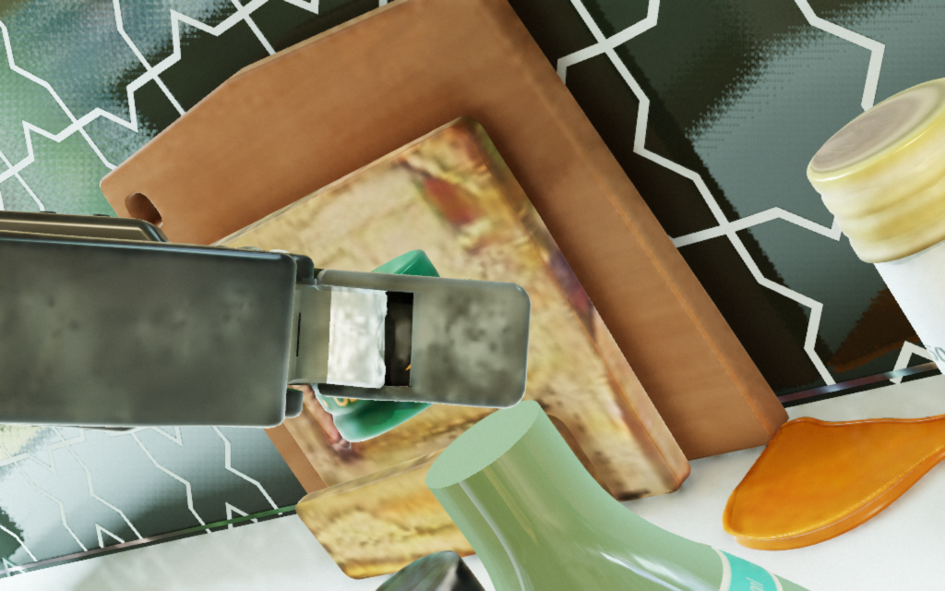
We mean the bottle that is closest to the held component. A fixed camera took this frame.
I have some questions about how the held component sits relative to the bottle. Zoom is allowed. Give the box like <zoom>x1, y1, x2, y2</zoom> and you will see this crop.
<zoom>300, 311, 580, 591</zoom>
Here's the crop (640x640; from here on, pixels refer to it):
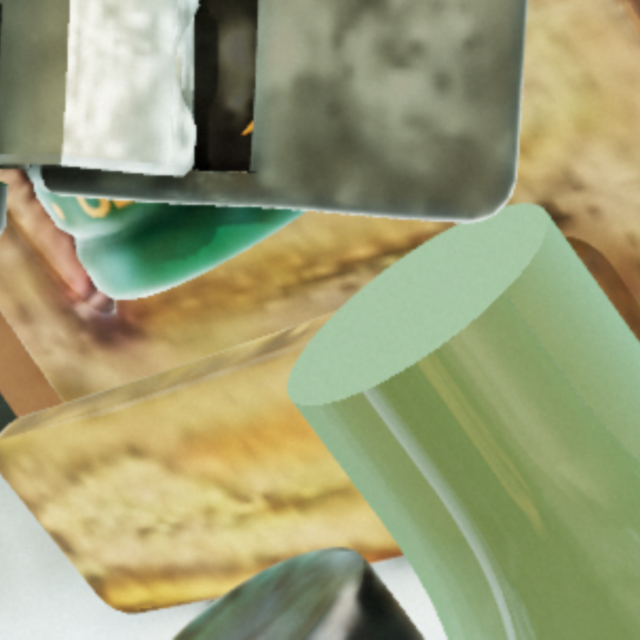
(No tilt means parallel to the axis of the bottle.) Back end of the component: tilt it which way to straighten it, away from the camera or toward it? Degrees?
Toward the camera, 5°
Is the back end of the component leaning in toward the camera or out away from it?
away
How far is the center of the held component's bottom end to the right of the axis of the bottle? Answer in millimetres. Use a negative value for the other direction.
-4.6
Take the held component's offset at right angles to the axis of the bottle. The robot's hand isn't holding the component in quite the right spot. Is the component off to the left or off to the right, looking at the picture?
It's off to the left.
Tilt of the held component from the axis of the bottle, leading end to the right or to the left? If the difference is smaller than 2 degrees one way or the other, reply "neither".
left
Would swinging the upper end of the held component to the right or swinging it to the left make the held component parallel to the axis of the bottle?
left
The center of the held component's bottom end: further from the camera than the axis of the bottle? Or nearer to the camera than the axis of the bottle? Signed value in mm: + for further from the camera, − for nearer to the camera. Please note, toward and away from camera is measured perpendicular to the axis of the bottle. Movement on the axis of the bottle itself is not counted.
8.0
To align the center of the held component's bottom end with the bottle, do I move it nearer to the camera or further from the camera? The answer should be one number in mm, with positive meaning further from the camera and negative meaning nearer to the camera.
-8.0
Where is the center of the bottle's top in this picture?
[416, 302]
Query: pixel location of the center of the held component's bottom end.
[269, 197]
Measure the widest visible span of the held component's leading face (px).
384
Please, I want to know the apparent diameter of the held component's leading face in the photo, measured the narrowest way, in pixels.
67
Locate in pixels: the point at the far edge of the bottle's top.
[388, 266]
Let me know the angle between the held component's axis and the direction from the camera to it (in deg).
80
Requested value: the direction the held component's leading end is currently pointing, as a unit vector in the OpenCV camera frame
[0.53, 0.84, 0.14]
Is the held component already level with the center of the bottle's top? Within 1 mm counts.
no
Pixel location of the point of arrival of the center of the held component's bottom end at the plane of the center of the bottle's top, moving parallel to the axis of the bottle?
[354, 312]
